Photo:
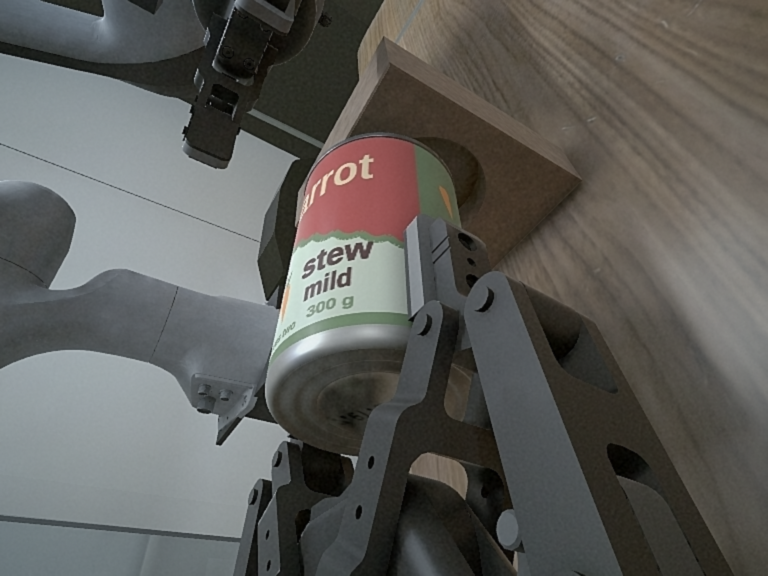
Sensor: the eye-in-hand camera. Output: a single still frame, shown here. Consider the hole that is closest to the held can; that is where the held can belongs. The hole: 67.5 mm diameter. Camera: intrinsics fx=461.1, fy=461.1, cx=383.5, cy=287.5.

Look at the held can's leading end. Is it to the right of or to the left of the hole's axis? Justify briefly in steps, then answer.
Leading end at (380,202), hole at (421,197)
Gap along the axis ≈ 31.8 mm
Pushed straight in, it lands at (376,164)
Its miss has a component of 39.1 px to the left
Scale that way ≈ 1.99 px/mm
Offset = 39.1 / 1.99 = 19.6 mm
=> left
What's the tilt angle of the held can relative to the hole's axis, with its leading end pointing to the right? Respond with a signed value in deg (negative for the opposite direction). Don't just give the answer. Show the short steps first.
Leading end at (380,202)
50 mm back along its center line: (379,283)
If it were straight, that would be at (389,282)
The difference has a component of 10.0 px to the left
At about 2.74 px/mm, that's 10.0 / 2.74 = 3.6 mm
Its rear end leans asin(3.6 / 50) = 4° that way, so its leading end points to the right
=> 4
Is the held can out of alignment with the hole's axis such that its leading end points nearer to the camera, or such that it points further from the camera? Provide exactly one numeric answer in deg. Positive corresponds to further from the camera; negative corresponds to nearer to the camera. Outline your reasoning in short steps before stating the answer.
If it were straight, the held can would be seen about 35° from end-on
It's seen about 35° from end-on
Its rear end leans 35 - 35 = 0°
=> 0
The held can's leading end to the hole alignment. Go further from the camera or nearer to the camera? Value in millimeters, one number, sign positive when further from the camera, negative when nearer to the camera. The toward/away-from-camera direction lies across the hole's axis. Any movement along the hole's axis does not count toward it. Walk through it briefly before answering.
Leading end at (380,202), hole at (421,197)
Gap along the axis ≈ 31.8 mm
Pushed straight in, it lands at (376,164)
Its miss has a component of 40.6 px nearer to the camera
Scale that way ≈ 1.7 px/mm
Offset = 40.6 / 1.7 = 23.9 mm
=> 23.9
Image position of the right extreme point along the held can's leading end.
(455,191)
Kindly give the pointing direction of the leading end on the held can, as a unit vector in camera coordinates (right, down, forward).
[0.00, -0.71, 0.70]
